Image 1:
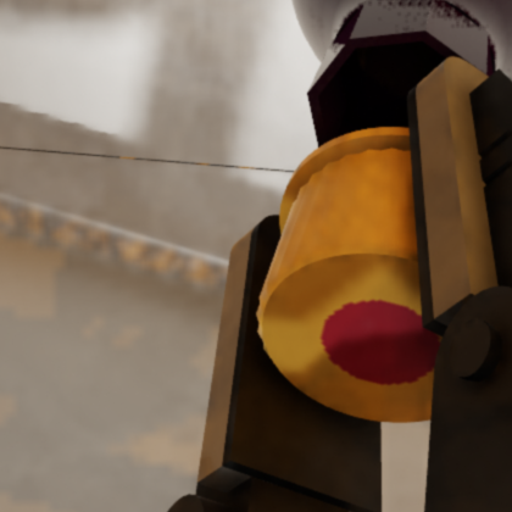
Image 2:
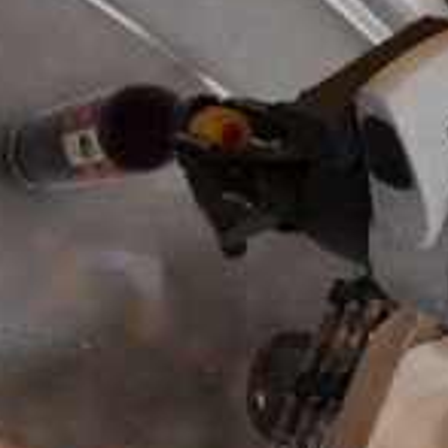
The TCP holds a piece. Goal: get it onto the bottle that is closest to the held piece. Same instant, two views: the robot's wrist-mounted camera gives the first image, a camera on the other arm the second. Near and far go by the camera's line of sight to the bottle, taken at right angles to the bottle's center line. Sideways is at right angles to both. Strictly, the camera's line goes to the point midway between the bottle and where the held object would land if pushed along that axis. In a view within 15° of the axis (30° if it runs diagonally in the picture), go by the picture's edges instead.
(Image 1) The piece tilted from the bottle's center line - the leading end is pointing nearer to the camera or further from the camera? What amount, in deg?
Nearer, 9 degrees

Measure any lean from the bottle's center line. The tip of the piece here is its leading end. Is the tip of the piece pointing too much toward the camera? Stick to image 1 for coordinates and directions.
Yes

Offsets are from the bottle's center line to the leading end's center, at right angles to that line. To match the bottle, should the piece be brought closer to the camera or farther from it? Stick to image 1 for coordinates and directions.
Closer

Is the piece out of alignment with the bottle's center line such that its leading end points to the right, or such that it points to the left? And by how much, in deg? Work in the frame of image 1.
Right, 1 degree
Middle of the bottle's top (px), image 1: (401,118)
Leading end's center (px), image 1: (403,227)
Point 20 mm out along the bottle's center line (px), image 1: (385,194)
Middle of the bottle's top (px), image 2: (208,115)
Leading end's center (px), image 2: (213,134)
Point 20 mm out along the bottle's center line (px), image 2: (228,111)
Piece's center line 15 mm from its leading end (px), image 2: (227,135)
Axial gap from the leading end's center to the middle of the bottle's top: 7.4 mm
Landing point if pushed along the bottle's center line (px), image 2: (205,135)
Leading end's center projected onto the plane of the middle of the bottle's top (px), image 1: (408,199)

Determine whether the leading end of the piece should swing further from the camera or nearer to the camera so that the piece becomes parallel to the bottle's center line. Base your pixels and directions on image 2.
Nearer

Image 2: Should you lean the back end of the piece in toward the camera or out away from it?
away

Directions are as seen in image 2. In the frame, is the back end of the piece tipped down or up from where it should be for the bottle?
down

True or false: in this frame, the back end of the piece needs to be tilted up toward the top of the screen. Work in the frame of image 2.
True
